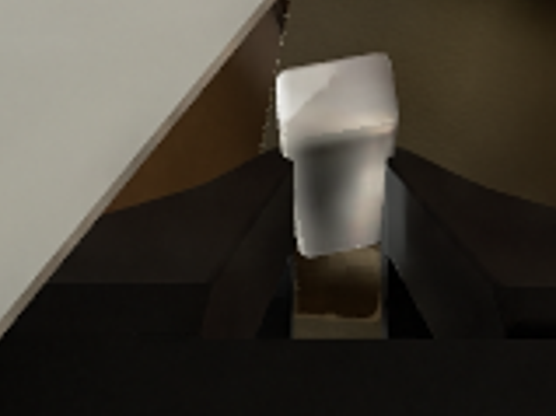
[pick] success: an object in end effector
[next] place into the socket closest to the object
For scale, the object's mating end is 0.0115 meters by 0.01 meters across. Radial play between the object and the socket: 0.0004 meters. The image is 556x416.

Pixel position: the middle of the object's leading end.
(333, 223)
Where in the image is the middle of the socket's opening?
(333, 280)
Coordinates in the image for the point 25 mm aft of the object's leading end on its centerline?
(332, 102)
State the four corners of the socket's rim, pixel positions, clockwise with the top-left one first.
(292, 242), (384, 250), (377, 320), (281, 311)
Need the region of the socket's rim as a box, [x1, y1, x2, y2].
[281, 242, 384, 320]
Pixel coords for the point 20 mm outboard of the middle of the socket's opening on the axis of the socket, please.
(331, 185)
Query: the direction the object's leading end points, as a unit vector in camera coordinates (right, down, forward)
[0.01, 0.62, 0.78]
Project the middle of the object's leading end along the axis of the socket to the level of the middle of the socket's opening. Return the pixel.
(335, 302)
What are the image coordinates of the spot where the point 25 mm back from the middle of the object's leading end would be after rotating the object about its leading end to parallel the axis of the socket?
(330, 81)
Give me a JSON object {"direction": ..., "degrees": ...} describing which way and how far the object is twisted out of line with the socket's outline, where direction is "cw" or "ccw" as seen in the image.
{"direction": "ccw", "degrees": 12}
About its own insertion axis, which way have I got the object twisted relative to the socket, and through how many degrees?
Counterclockwise, through 12 degrees.
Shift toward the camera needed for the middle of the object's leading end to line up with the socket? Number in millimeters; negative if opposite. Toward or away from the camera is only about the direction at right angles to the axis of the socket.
-3.3
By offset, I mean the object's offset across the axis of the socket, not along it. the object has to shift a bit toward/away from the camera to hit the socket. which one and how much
away, 3.3 mm
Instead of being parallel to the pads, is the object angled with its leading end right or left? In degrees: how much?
Right, 1 degree
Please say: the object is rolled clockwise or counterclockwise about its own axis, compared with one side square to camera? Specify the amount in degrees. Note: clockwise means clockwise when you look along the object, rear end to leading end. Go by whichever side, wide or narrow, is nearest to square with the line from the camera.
Counterclockwise, 6 degrees
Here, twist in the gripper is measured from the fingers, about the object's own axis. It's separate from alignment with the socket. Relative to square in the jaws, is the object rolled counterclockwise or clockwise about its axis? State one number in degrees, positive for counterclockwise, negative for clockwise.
6
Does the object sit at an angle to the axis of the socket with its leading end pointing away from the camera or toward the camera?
Away
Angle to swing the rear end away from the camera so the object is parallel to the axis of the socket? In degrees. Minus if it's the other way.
7
